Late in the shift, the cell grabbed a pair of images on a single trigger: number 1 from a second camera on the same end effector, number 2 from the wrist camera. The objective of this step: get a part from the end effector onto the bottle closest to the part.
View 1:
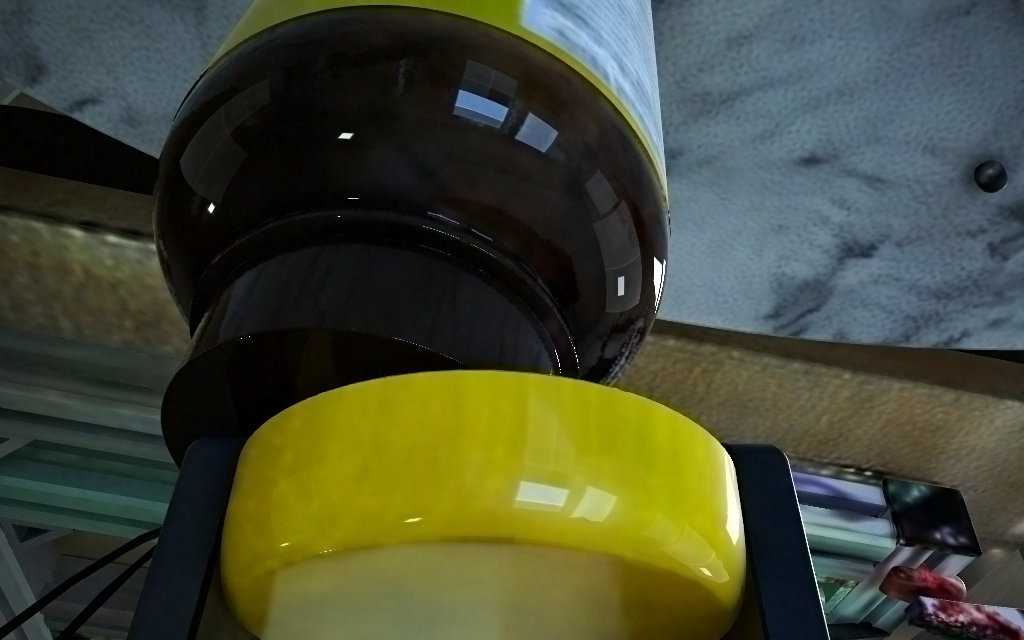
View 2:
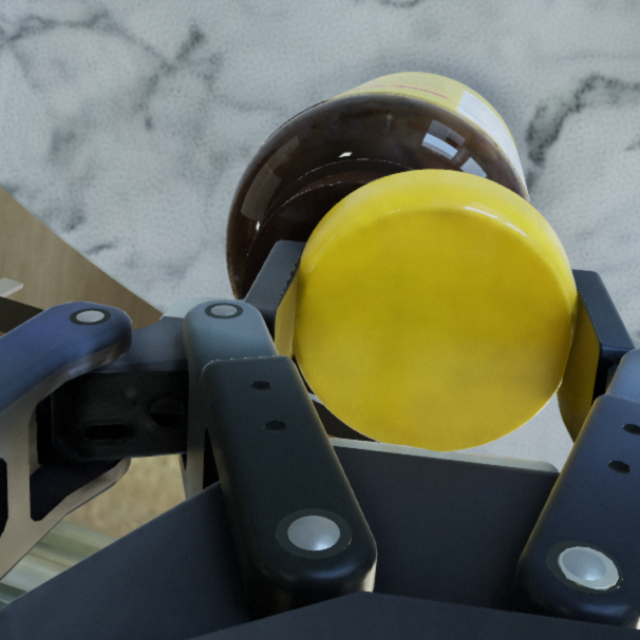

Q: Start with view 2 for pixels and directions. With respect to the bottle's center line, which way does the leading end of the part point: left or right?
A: left
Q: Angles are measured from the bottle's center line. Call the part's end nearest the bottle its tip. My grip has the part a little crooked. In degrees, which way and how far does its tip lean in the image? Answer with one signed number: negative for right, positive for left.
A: 6.0°
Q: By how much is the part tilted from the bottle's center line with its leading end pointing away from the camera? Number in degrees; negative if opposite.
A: -8.3
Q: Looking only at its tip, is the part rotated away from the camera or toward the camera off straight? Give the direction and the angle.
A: Toward the camera, 8.3°
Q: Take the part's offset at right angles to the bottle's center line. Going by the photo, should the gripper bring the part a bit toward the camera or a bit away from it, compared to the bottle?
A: A bit away from the camera, 7.0 mm.
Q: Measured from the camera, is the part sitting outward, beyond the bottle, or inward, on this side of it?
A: Inward
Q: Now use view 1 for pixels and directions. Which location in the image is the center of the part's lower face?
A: (488, 497)
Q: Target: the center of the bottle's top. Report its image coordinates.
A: (358, 467)
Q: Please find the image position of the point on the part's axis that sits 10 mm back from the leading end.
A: (485, 583)
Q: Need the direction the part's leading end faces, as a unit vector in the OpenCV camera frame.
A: [0.02, -0.81, 0.59]
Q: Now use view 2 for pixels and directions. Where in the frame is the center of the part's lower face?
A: (433, 299)
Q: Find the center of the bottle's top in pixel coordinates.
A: (354, 296)
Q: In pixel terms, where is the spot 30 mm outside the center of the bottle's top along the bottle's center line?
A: (327, 348)
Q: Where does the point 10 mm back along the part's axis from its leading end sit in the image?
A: (432, 323)
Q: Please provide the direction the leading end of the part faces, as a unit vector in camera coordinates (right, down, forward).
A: [0.06, -0.33, 0.94]
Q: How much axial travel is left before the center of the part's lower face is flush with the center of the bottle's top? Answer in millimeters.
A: 5.1 mm
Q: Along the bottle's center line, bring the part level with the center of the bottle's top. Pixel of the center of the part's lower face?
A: (434, 291)
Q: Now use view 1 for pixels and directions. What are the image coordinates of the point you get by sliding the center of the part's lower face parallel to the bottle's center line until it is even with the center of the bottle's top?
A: (492, 462)
